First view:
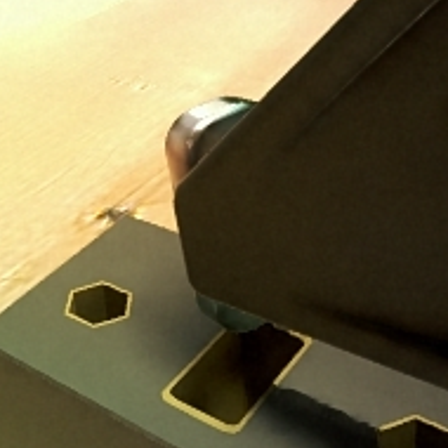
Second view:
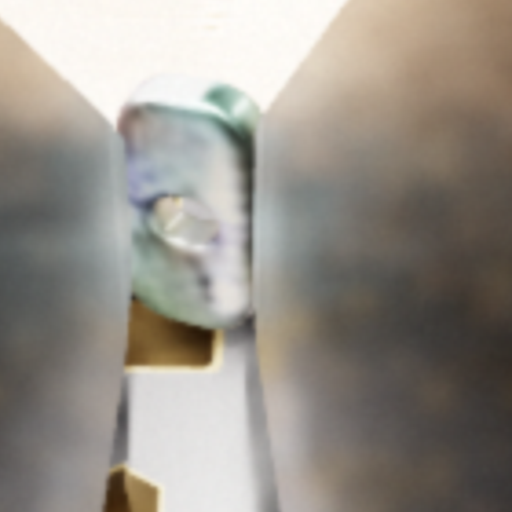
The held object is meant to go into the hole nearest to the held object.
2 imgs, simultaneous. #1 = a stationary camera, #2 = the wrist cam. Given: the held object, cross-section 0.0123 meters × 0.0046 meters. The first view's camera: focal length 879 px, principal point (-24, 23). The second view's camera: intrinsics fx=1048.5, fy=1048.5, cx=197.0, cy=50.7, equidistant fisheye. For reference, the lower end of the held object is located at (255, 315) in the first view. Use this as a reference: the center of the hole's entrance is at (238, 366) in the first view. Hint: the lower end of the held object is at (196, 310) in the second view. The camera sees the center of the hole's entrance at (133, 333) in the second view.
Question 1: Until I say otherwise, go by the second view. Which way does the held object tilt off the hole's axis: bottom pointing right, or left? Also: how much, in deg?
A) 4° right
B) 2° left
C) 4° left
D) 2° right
B
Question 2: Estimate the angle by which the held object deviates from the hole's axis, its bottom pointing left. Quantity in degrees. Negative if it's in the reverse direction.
2
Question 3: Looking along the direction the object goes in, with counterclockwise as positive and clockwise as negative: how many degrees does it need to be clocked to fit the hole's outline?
19°
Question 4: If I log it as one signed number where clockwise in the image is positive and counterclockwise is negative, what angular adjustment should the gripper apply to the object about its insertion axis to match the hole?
-19°
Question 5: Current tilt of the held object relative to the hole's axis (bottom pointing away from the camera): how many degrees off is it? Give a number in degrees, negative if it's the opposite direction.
-8
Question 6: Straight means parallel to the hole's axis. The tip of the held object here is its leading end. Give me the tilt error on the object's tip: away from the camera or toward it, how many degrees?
Toward the camera, 8°
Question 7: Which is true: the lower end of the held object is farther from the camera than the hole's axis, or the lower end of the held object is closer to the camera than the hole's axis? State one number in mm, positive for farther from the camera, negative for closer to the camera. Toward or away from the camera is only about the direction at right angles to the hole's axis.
0.4
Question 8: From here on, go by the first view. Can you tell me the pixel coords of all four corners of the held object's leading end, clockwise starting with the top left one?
(205, 326), (275, 289), (304, 304), (232, 344)
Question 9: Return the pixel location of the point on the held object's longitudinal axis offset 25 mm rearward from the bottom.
(215, 111)
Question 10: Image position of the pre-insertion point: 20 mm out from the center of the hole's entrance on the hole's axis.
(228, 207)
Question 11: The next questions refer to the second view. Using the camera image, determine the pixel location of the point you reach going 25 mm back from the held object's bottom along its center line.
(189, 93)
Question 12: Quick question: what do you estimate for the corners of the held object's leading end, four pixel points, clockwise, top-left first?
(155, 282), (255, 307), (239, 339), (137, 312)
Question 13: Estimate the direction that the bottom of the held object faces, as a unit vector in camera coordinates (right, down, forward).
[0.02, 0.86, 0.51]
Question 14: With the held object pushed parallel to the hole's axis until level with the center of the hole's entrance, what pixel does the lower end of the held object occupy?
(197, 323)
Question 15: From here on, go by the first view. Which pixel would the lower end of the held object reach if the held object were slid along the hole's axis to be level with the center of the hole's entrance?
(256, 331)
